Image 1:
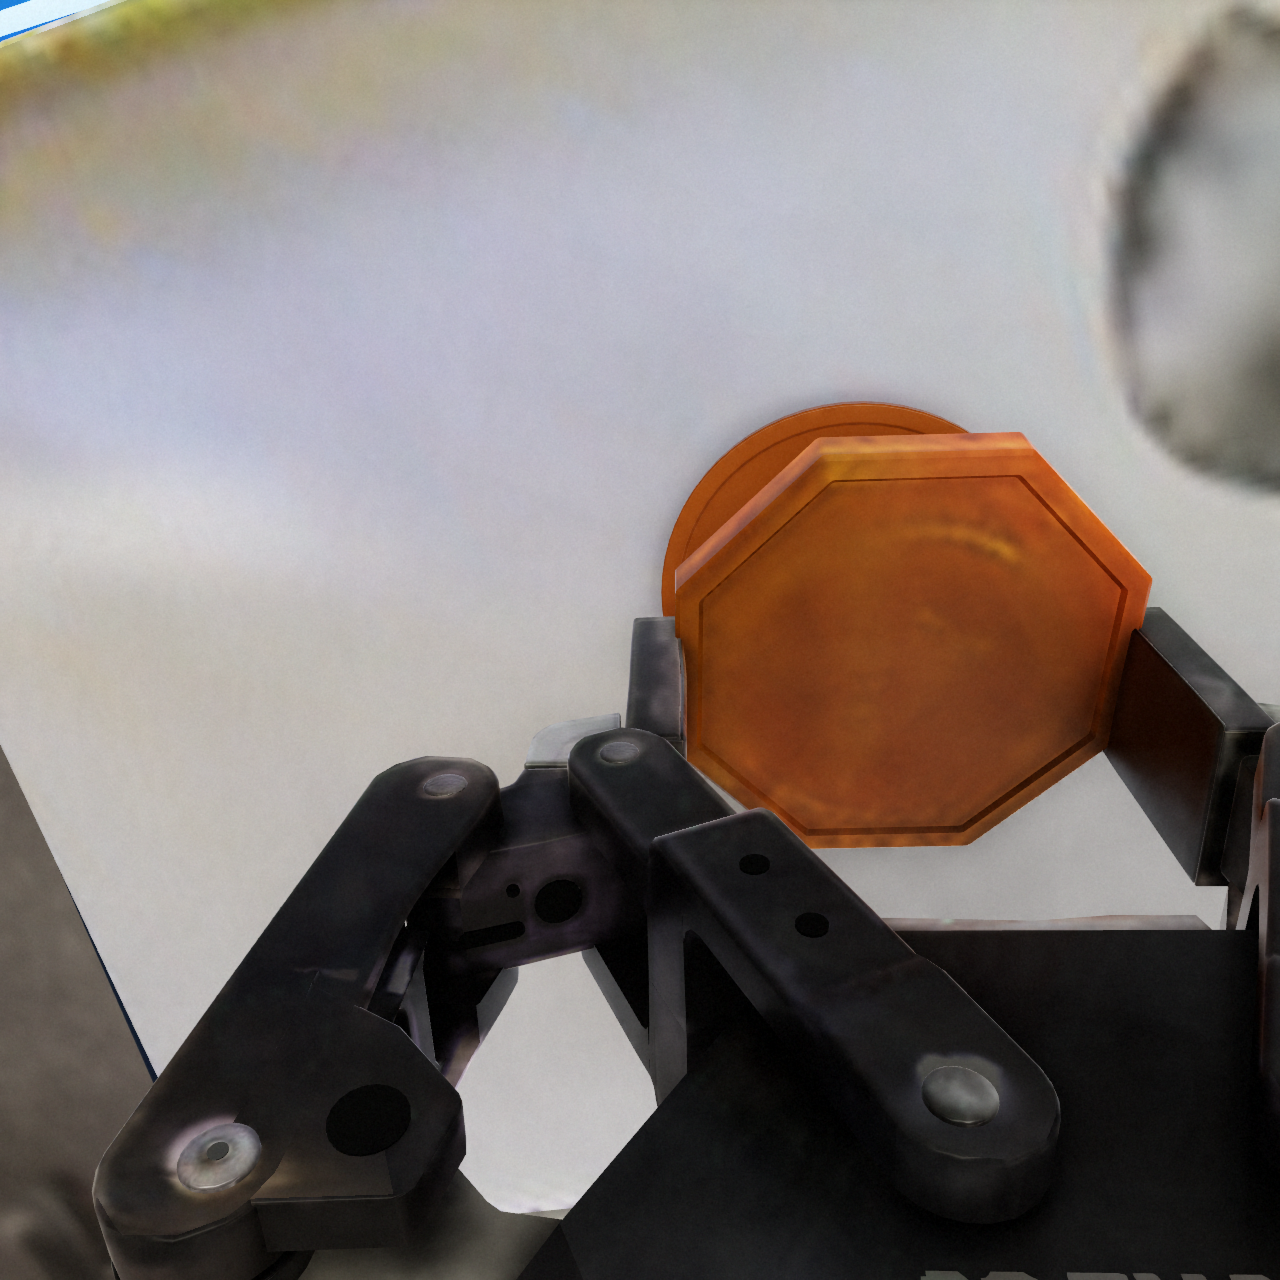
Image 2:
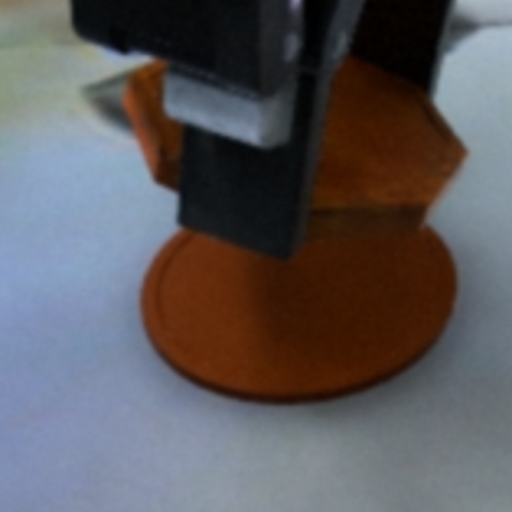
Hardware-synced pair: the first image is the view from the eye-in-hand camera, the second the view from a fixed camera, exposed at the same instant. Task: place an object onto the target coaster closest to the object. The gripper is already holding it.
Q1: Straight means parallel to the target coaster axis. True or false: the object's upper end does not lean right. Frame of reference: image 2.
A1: false

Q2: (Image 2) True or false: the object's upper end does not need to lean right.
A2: true

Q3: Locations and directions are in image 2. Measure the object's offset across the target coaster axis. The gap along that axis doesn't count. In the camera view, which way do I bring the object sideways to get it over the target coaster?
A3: To the right

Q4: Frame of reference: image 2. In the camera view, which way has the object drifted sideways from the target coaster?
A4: To the left

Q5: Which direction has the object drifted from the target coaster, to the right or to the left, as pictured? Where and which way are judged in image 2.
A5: It has drifted to the left.

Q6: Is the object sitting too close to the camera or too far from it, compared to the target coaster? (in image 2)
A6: Too far
